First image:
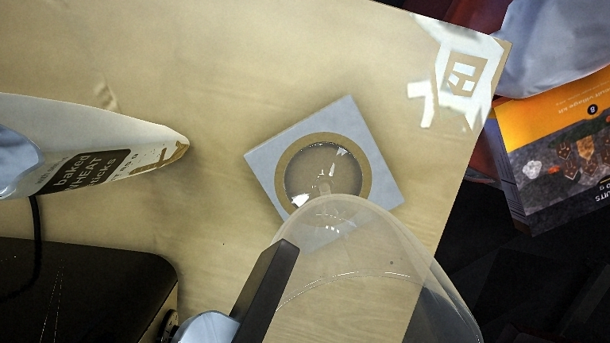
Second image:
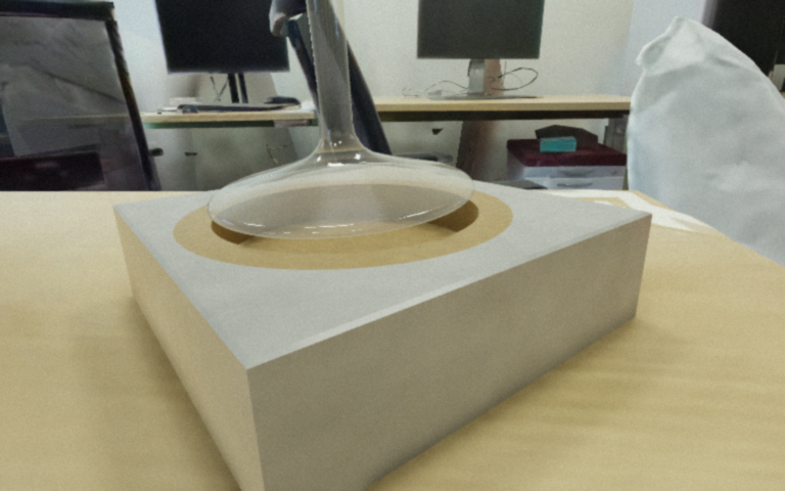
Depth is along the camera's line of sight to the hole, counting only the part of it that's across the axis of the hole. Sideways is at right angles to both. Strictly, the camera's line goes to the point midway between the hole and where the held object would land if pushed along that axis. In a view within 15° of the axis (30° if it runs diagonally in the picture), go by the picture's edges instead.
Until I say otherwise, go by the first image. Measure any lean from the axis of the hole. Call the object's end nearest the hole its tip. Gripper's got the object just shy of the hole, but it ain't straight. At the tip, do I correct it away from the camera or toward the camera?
Away
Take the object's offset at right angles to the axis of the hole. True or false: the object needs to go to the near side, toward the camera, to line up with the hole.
False
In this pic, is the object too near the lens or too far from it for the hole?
Too near
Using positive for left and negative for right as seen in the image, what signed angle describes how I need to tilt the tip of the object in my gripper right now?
3°
